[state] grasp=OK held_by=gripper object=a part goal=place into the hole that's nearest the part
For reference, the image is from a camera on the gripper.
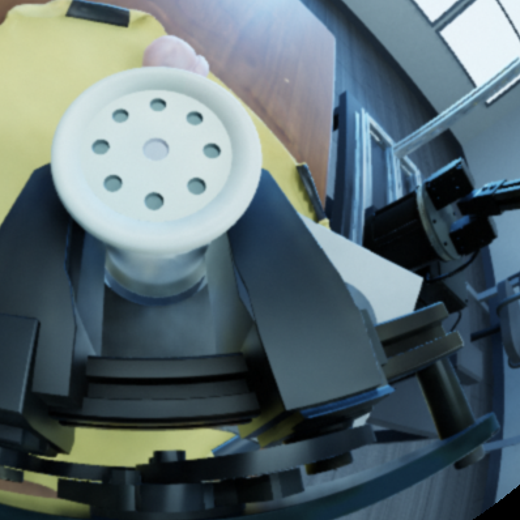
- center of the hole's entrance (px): (155, 243)
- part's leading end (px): (157, 241)
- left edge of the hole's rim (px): (91, 239)
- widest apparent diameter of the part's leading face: 116 px
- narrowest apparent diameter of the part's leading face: 107 px
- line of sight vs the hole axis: 13°
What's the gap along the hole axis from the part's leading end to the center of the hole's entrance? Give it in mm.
Can't tell exactly when looking along the axis: about 0 to 10 mm. A look from the side would help.
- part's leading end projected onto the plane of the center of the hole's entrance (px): (157, 242)
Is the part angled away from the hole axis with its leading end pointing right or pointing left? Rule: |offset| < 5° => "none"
none
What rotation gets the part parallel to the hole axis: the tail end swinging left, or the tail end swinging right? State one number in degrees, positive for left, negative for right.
-1
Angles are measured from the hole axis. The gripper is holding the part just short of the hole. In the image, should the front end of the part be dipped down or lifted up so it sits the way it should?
up
